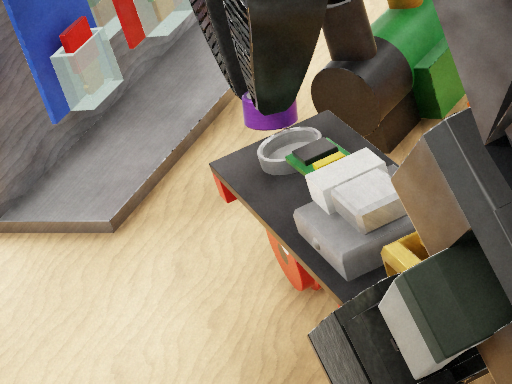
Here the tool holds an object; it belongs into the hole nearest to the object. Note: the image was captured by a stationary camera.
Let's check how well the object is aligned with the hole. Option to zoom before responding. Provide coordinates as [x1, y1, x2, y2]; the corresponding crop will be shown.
[200, 70, 360, 230]
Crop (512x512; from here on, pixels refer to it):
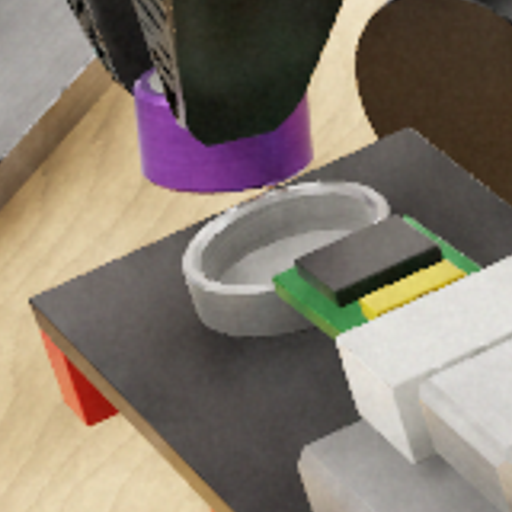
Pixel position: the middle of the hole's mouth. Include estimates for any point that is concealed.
(285, 235)
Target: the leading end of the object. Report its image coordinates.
(227, 167)
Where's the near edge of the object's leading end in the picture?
(238, 194)
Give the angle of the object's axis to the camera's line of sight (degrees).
72°
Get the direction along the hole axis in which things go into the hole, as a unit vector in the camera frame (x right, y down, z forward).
[0.29, 0.84, 0.45]
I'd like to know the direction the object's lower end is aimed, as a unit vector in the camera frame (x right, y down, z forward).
[0.09, 0.93, 0.35]
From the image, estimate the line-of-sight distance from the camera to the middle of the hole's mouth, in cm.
53.5 cm
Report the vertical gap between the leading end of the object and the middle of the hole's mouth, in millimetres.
14.8 mm
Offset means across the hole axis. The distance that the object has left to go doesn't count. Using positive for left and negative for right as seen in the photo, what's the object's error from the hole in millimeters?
+3.5 mm
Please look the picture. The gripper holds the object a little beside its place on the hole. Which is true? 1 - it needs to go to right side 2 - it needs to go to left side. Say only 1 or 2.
1
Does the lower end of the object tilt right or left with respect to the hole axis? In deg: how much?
Left, 12°
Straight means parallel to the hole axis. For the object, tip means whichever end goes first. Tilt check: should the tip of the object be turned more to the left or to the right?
right
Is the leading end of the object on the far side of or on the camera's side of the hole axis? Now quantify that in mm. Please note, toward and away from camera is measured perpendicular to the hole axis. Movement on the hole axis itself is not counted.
Camera's side, 11.1 mm
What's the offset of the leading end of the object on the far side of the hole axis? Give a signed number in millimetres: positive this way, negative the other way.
-11.1
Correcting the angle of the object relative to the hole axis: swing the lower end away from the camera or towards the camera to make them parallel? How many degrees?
Away, 6°
